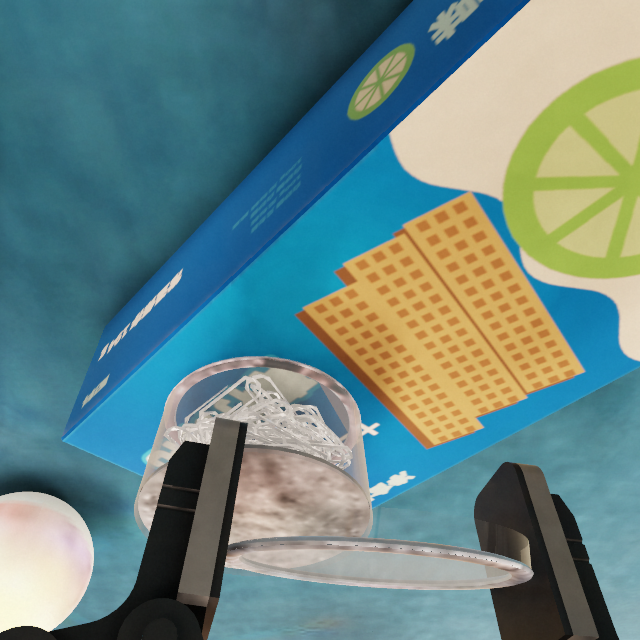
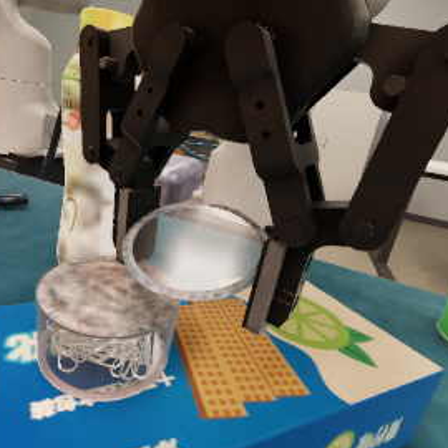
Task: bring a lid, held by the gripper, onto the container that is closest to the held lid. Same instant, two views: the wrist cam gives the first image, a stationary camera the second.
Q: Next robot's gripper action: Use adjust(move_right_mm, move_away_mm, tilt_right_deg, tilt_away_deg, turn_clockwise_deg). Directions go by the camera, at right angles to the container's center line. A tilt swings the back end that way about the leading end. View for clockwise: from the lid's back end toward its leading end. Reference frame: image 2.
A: adjust(-32.4, -10.1, 10, 17, 0)
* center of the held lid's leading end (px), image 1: (373, 538)
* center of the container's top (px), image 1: (255, 517)
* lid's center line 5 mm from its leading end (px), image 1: (372, 564)
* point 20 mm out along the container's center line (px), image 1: (248, 599)
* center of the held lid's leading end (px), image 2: (195, 252)
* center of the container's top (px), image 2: (111, 288)
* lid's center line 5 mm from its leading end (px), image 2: (195, 243)
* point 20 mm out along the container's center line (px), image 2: (116, 244)
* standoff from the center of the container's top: 1.68 cm
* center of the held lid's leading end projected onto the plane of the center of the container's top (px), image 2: (188, 286)
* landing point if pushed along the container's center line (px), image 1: (367, 468)

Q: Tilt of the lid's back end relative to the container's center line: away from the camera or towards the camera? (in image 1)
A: away

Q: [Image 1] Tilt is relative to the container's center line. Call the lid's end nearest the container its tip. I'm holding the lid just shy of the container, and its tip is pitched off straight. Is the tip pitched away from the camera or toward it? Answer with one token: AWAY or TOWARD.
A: TOWARD
